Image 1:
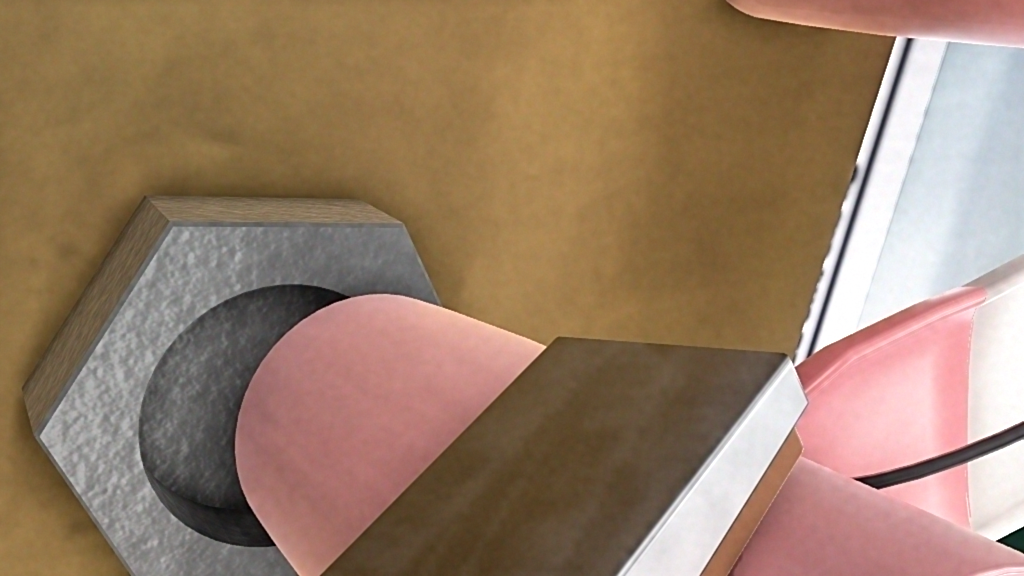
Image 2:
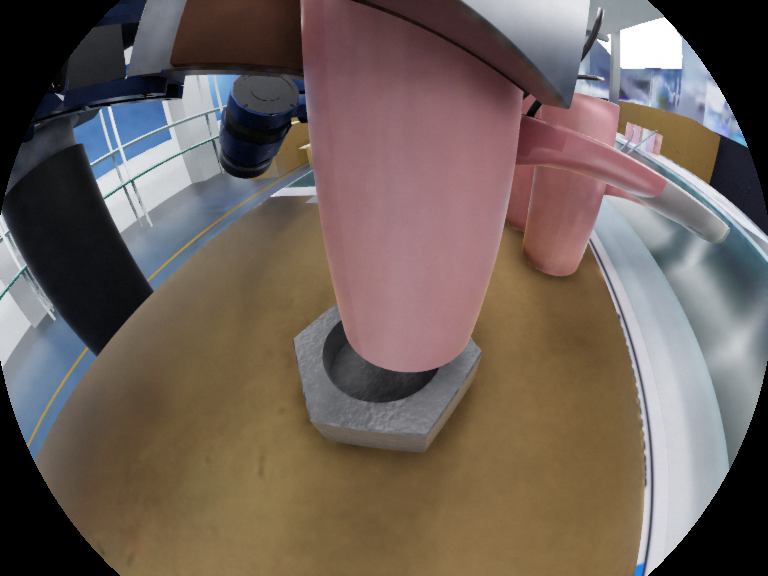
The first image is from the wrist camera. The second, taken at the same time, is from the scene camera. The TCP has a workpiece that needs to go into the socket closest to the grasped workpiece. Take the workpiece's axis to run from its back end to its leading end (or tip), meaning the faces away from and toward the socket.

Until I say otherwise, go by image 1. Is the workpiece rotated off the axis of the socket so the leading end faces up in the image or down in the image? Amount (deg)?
3 deg down
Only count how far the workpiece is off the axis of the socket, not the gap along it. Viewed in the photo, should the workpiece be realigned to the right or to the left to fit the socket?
Left
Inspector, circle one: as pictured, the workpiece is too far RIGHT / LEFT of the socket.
Right
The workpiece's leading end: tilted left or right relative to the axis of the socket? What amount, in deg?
4 deg left
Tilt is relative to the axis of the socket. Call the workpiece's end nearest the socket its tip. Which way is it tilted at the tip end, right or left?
left
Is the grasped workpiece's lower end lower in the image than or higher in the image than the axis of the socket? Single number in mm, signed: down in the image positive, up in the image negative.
-1.2
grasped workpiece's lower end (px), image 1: (367, 426)
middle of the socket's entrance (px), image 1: (282, 418)
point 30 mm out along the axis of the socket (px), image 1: (356, 510)
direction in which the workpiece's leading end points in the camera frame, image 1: [-0.51, -0.19, 0.84]
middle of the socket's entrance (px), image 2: (381, 347)
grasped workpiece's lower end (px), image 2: (408, 321)
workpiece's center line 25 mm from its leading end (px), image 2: (411, 242)
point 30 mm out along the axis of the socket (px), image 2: (369, 270)
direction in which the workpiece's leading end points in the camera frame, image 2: [0.02, 0.78, 0.62]
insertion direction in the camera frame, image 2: [0.09, 0.75, 0.66]
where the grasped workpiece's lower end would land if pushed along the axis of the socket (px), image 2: (408, 343)
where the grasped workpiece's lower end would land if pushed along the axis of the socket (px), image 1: (341, 400)
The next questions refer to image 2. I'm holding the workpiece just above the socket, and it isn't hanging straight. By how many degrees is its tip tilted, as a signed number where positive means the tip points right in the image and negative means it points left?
-4°
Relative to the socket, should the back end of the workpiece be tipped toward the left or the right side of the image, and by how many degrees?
Toward the left side, 4 degrees
